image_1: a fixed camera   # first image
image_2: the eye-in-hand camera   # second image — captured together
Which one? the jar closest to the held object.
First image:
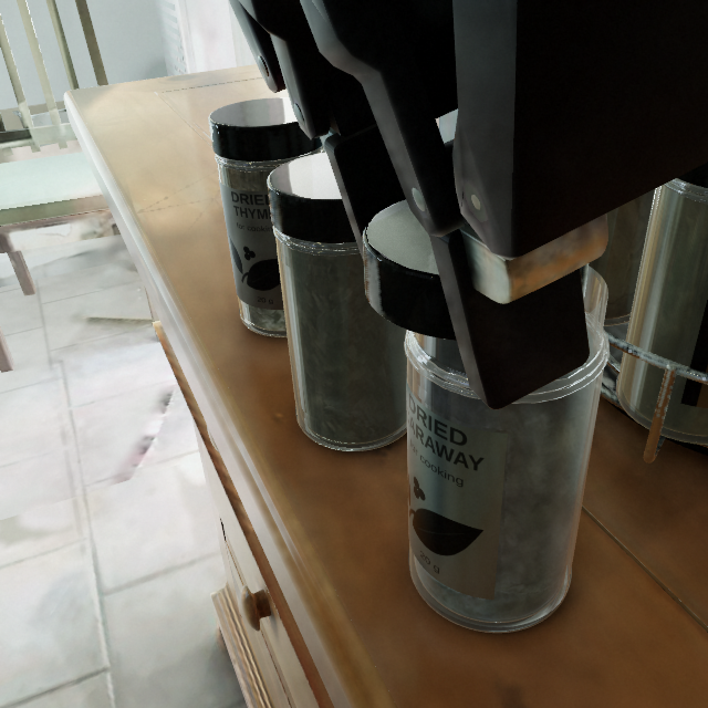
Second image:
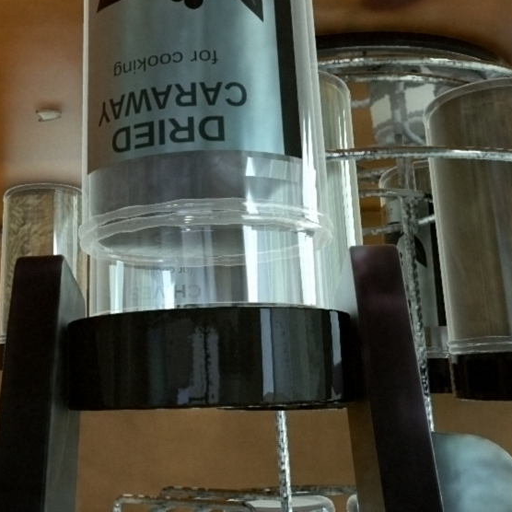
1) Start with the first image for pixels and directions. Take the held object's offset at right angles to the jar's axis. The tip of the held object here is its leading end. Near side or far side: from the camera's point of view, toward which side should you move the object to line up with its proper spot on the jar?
Far side
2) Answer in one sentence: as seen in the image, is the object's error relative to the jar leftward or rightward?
Its error is leftward.
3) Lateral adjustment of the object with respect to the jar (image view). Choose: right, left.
Right
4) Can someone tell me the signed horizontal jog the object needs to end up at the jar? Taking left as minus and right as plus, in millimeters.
+7 mm
